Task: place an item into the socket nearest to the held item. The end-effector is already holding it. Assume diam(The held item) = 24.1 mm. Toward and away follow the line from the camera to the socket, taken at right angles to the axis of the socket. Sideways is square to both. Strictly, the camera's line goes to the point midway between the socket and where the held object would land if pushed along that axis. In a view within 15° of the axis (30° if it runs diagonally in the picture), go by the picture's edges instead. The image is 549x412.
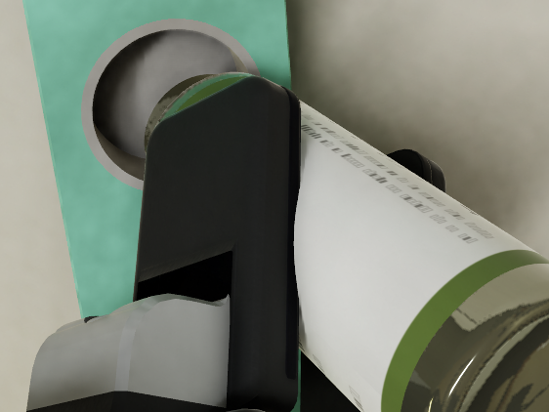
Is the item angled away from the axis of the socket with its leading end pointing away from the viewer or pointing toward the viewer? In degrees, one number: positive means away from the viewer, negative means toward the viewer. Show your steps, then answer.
If it were straight, the item would be seen about 23° from end-on
It's seen about 35° from end-on
Its rear end leans 35 - 23 = 12° away from the viewer, so its leading end points toward the viewer
Answer: -12

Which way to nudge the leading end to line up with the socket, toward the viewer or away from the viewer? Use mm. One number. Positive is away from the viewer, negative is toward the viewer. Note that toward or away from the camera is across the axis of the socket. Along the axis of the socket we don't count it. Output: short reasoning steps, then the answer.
Leading end at (201, 132), socket at (176, 109)
Gap along the axis ≈ 3.7 mm
Pushed straight in, it lands at (196, 124)
Its miss has a component of 23.0 px away from the viewer
Scale that way ≈ 6.14 px/mm
Offset = 23.0 / 6.14 = 3.7 mm
Answer: -3.7

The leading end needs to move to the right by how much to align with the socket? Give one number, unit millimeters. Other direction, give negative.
-1.5

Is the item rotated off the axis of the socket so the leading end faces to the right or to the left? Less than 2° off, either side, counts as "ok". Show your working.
Leading end at (201, 132)
50 mm back along its center line: (408, 300)
If it were straight, that would be at (301, 294)
The difference has a component of 91.3 px to the right
At about 9.48 px/mm, that's 91.3 / 9.48 = 9.6 mm
Its rear end leans asin(9.6 / 50) = 11° that way, so its leading end points to the left
Answer: left
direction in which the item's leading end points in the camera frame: [-0.55, -0.39, 0.74]
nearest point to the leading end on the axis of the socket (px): (180, 117)
